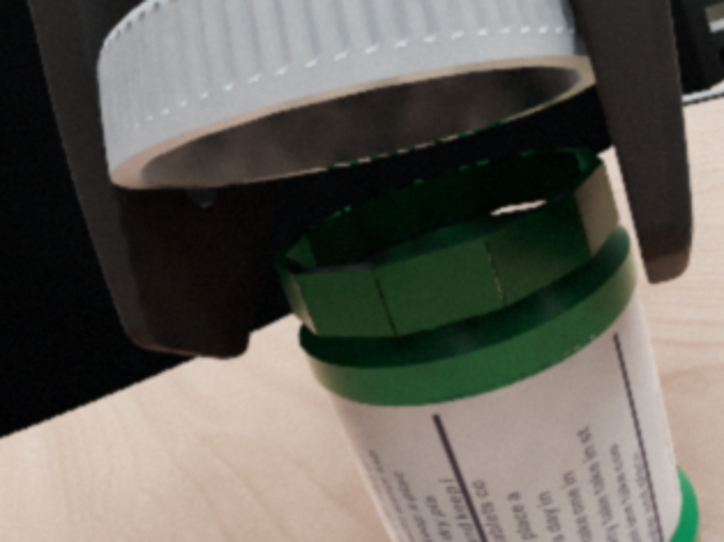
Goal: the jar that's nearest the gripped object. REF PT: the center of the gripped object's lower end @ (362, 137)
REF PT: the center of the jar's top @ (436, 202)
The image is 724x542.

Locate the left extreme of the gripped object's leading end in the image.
(135, 188)
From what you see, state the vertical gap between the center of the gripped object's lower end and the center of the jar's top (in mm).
9.7 mm
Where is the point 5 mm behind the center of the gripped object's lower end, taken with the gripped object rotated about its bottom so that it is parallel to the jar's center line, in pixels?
(343, 79)
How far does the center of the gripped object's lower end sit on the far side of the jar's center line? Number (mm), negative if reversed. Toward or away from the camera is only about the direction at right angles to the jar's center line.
-12.7
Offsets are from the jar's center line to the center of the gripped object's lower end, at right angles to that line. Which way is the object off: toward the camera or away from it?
Toward the camera, 12.7 mm.
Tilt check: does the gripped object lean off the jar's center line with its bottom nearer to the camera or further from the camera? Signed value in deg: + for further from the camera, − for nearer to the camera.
-12
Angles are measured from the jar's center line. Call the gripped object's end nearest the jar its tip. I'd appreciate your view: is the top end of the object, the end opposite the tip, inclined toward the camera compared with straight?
No
